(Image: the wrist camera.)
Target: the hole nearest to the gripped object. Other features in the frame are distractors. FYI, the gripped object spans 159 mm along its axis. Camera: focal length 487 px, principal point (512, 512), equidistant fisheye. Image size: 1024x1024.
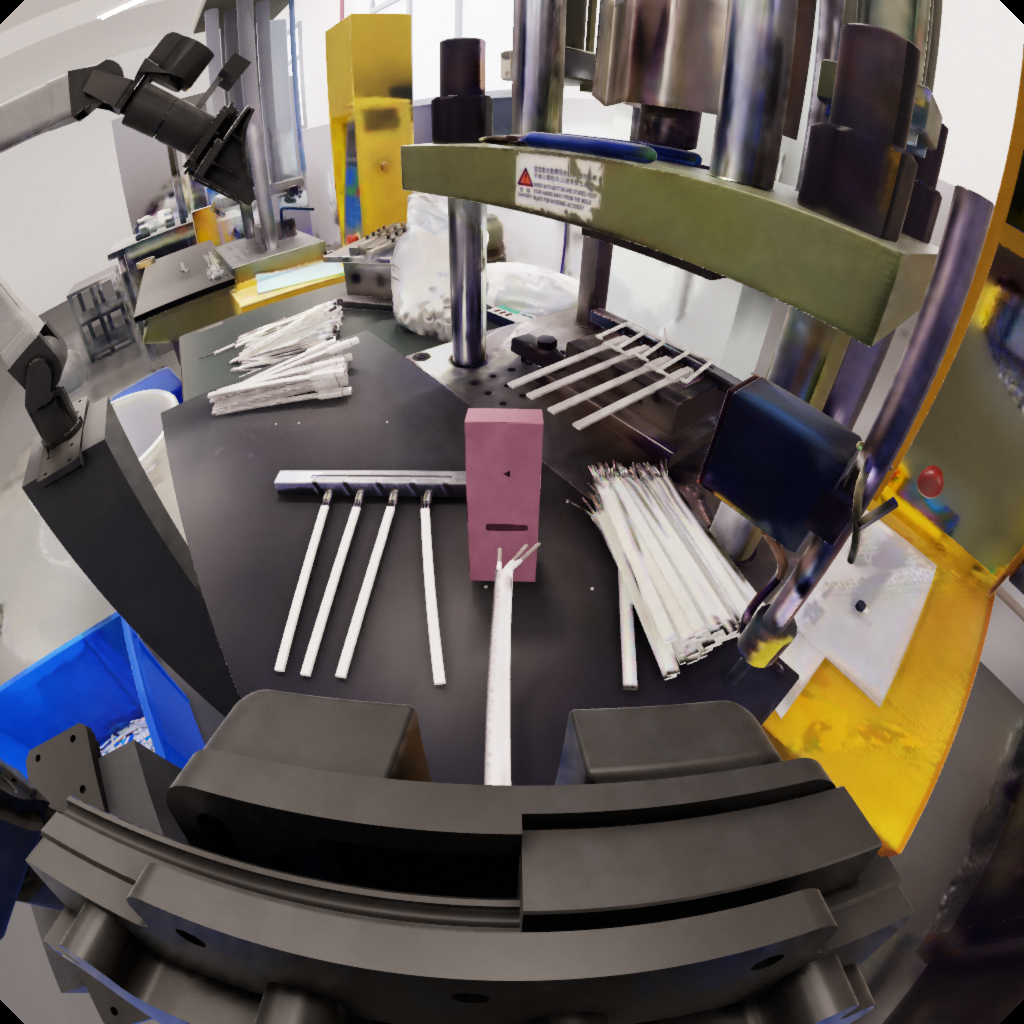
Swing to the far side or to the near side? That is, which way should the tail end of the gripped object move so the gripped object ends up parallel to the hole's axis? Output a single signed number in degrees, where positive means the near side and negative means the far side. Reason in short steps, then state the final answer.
Leading end at (519, 546)
50 mm back along its center line: (520, 610)
If it were straight, that would be at (519, 610)
The difference has a component of 0.0 px to the far side
At about 1.61 px/mm, that's 0.0 / 1.61 = 0.0 mm
Its tail end leans asin(0.0 / 50) = 0° that way
Final answer: 0
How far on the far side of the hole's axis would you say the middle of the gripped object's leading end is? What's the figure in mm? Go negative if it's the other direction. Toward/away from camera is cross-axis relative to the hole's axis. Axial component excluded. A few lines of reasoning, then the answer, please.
Leading end at (519, 546), hole at (506, 527)
Gap along the axis ≈ 31.0 mm
Pushed straight in, it lands at (519, 516)
Its miss has a component of 11.9 px to the near side
Scale that way ≈ 1.42 px/mm
Offset = 11.9 / 1.42 = 8.4 mm
Final answer: -8.4
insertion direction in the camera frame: [0.01, -0.52, 0.85]
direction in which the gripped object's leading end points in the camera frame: [0.00, -0.52, 0.85]
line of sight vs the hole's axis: 33°
